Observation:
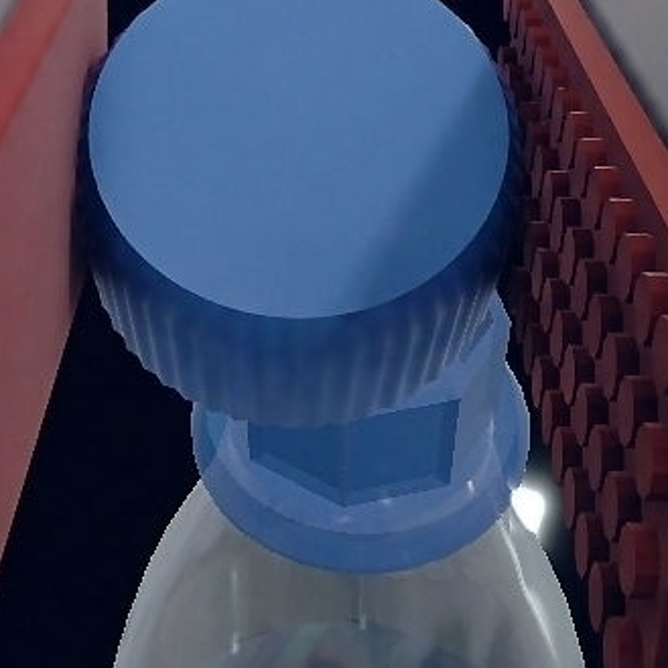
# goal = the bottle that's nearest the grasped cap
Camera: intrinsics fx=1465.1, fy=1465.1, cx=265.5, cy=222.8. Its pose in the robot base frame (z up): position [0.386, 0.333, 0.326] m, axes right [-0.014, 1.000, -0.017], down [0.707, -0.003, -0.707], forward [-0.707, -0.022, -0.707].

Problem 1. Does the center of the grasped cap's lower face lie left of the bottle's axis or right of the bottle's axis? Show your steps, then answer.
Leading end at (295, 233), bottle at (364, 305)
Gap along the axis ≈ 17.8 mm
Pushed straight on, it lands at (296, 384)
Its miss has a component of 67.0 px left
Scale that way ≈ 11.81 px/mm
Offset = 67.0 / 11.81 = 5.7 mm
=> Left
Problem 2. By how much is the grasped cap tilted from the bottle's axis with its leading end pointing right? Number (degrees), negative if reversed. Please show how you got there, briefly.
Leading end at (295, 233)
10 mm back along its center line: (297, 168)
If it were straight, that would be at (295, 131)
The difference has a component of 3.7 px right
At about 14.56 px/mm, that's 3.7 / 14.56 = 0.3 mm
Its back end leans asin(0.3 / 10) = 2° that way, so its leading end points left
=> -2
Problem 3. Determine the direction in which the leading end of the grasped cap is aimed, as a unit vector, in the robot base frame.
[-0.32, -0.01, -0.95]
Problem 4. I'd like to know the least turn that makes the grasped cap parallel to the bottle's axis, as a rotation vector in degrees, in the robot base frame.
[1, -19, 0]
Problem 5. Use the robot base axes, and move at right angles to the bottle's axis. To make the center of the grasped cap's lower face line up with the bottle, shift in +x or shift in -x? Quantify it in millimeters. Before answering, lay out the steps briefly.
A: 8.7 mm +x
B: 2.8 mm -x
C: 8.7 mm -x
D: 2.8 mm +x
Move right ≈ 5.7 mm, along [0.03, 1.00, 0.00]
Move away from the camera ≈ 8.9 mm, along [-1.00, 0.03, 0.00]
x: 5.7 × 0.03 + 8.9 × -1.0 = -8.7 mm
=> C
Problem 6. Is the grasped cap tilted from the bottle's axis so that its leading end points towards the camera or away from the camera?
Away
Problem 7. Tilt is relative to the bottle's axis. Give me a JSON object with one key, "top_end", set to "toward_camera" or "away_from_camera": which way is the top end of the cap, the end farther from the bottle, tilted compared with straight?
{"top_end": "toward_camera"}
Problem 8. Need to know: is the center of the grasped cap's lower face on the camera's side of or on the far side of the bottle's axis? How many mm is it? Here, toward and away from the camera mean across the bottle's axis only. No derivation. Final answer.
Camera's side, 8.9 mm
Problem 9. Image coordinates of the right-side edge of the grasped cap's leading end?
(501, 239)
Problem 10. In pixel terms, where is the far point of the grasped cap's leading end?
(303, 59)
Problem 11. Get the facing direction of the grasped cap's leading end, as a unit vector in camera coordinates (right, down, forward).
[0.01, 0.44, 0.90]
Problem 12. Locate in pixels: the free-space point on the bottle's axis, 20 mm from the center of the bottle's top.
(372, 132)
